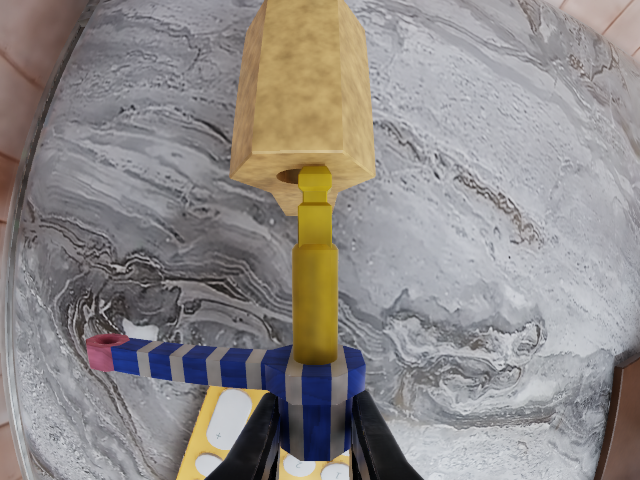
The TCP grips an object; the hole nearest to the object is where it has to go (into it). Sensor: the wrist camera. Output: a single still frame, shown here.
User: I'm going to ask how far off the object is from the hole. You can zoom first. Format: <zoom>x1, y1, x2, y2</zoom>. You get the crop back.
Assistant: <zoom>150, 110, 420, 380</zoom>
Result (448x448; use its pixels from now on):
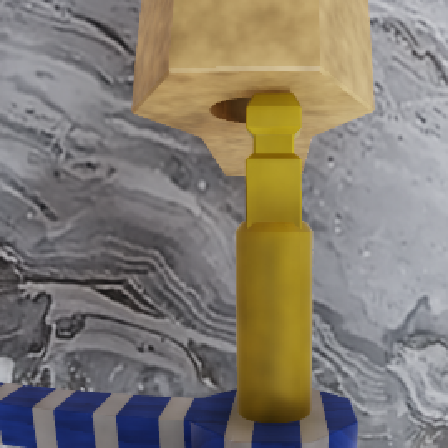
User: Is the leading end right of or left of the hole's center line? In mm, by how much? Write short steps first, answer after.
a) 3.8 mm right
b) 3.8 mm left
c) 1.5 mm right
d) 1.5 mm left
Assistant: Leading end at (274, 96), hole at (251, 111)
Gap along the axis ≈ 0.9 mm
Pushed straight in, it lands at (274, 91)
Its miss has a component of 22.4 px right
Scale that way ≈ 5.97 px/mm
Offset = 22.4 / 5.97 = 3.8 mm
Final answer: a
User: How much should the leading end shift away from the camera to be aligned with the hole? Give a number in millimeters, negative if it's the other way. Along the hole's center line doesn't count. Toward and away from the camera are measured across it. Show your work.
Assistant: Leading end at (274, 96), hole at (251, 111)
Gap along the axis ≈ 0.9 mm
Pushed straight in, it lands at (274, 91)
Its miss has a component of 20.0 px toward the camera
Scale that way ≈ 1.94 px/mm
Offset = 20.0 / 1.94 = 10.3 mm
Final answer: 10.3
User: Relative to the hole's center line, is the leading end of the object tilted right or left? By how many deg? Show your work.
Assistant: Leading end at (274, 96)
50 mm back along its center line: (274, 407)
If it were straight, that would be at (273, 419)
The difference has a component of 1.6 px right
At about 6.37 px/mm, that's 1.6 / 6.37 = 0.3 mm
Its rear end leans asin(0.3 / 50) = 0° that way
Final answer: 0°
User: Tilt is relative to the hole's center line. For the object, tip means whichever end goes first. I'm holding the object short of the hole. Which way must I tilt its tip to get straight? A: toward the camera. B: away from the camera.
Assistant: B
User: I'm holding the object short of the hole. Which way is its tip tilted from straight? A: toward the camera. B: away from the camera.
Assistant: A
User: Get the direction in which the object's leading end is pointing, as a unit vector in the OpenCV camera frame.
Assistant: [0.00, -1.00, 0.00]
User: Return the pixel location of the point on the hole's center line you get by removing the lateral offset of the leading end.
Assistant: (251, 115)
